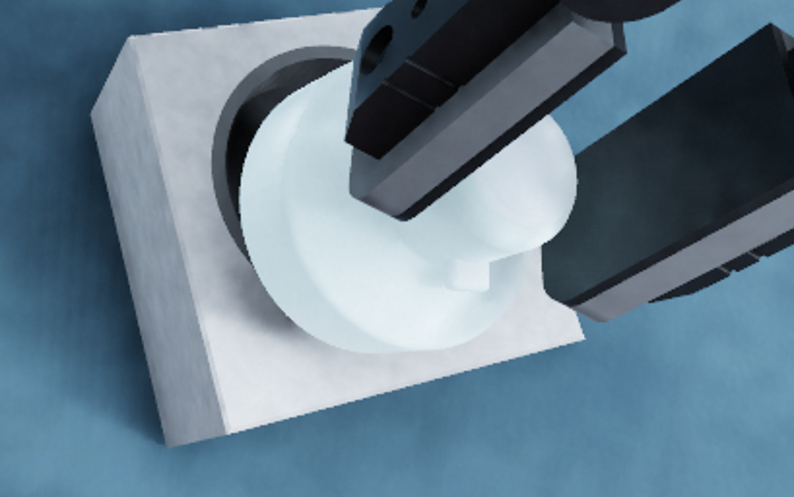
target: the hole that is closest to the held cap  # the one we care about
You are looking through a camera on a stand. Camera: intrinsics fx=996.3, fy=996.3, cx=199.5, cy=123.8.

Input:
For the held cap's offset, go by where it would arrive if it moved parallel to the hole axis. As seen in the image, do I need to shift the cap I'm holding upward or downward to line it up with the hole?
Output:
upward
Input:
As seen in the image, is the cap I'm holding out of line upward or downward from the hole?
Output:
downward
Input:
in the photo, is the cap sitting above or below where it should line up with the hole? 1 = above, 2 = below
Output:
2
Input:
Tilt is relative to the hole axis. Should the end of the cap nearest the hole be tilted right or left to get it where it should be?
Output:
right
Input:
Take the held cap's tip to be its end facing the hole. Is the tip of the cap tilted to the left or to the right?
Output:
The tip is tilted to the left.
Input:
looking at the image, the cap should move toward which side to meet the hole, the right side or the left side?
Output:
the right side
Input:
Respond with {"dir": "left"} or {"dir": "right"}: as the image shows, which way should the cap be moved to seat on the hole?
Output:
{"dir": "right"}
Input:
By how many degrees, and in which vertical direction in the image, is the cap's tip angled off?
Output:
6° up
